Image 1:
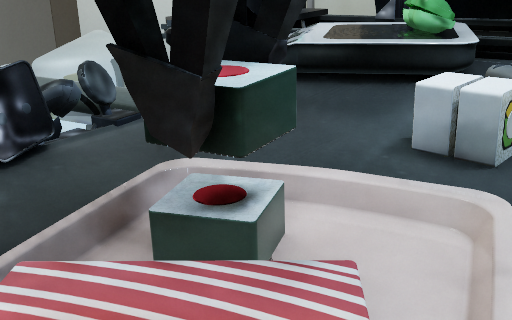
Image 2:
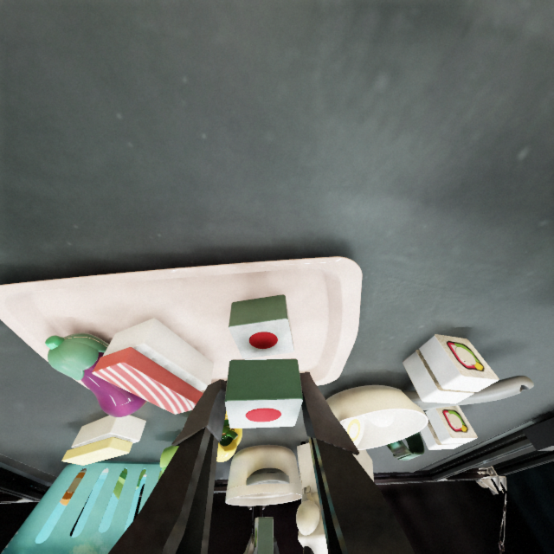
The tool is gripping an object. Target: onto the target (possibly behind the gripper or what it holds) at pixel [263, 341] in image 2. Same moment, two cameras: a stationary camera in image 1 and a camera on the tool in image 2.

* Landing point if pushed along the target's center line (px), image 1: (226, 195)
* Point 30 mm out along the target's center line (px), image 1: (215, 108)
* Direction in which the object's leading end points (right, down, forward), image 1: [0.03, 0.94, 0.33]
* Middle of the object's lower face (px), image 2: (263, 375)
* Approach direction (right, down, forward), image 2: [-0.06, -0.64, 0.76]
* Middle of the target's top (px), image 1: (219, 193)
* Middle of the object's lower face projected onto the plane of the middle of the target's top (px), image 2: (262, 343)
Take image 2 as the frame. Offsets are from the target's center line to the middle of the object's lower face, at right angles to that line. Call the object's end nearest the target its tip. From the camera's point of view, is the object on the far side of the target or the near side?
The far side
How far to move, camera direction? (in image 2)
2.9 mm toward the camera.
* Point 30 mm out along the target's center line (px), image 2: (264, 388)
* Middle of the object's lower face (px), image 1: (223, 135)
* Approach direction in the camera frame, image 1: [0.03, 0.95, 0.32]
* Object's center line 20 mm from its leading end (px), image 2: (263, 412)
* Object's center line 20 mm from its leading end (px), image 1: (220, 74)
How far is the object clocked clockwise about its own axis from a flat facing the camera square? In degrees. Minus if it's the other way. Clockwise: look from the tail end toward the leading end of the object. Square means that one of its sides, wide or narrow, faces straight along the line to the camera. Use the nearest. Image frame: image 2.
1
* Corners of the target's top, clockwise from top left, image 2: (226, 327), (288, 318), (295, 352), (242, 360)
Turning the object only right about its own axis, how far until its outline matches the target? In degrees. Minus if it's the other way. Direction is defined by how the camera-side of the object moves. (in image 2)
-12
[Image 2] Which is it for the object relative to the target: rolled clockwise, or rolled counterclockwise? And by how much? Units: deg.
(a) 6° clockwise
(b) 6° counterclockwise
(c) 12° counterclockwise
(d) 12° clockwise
d
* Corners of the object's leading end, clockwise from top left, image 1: (143, 143), (208, 115), (298, 127), (242, 160)
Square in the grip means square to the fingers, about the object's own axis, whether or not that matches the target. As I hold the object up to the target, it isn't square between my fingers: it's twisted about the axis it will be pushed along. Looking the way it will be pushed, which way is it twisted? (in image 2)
Clockwise
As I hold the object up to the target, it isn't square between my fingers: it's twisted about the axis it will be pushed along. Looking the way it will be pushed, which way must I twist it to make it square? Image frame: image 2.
Counterclockwise
